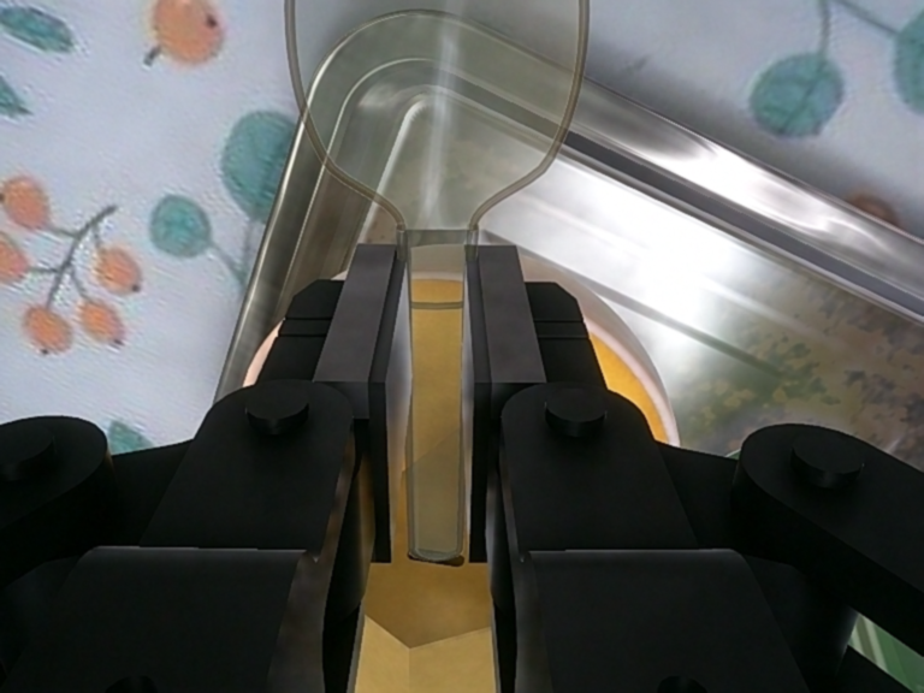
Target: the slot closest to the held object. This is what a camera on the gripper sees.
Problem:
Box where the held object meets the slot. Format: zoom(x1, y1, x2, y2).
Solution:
zoom(280, 370, 590, 680)
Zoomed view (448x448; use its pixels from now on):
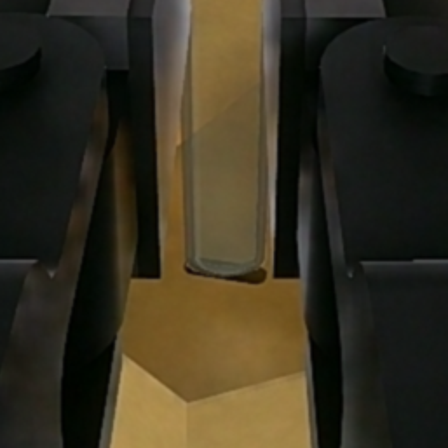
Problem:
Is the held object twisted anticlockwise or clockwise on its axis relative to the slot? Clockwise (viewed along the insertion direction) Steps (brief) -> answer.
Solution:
Across its leading end, its midline runs from (197, 273) to (253, 272)
Matched to the slot, that would run from (197, 268) to (253, 278)
So it's rolled about 13° anticlockwise
=> anticlockwise
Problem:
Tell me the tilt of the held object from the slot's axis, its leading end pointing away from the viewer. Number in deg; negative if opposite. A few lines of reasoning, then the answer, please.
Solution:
If it were straight, the held object would be seen about 44° from end-on
It's seen about 27° from end-on
Its tail end leans 44 - 27 = 17° toward the viewer, so its leading end points away from the viewer
=> 17
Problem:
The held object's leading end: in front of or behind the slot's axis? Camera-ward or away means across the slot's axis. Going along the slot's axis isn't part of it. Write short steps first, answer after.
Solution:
Leading end at (225, 273), slot at (225, 270)
Gap along the axis ≈ 6.5 mm
Pushed straight in, it lands at (224, 306)
Its miss has a component of 36.2 px toward the viewer
Scale that way ≈ 5.26 px/mm
Offset = 36.2 / 5.26 = 6.9 mm
=> in front
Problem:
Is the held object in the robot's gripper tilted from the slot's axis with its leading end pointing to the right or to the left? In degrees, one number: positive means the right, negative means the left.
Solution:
1
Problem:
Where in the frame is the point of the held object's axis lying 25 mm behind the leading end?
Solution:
(225, 177)
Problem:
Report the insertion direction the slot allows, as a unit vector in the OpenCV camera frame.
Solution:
[-0.03, 0.86, 0.51]
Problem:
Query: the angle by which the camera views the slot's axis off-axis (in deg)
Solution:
44
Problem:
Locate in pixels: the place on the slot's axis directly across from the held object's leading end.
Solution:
(225, 237)
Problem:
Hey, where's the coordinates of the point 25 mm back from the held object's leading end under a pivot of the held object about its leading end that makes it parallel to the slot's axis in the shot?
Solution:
(228, 130)
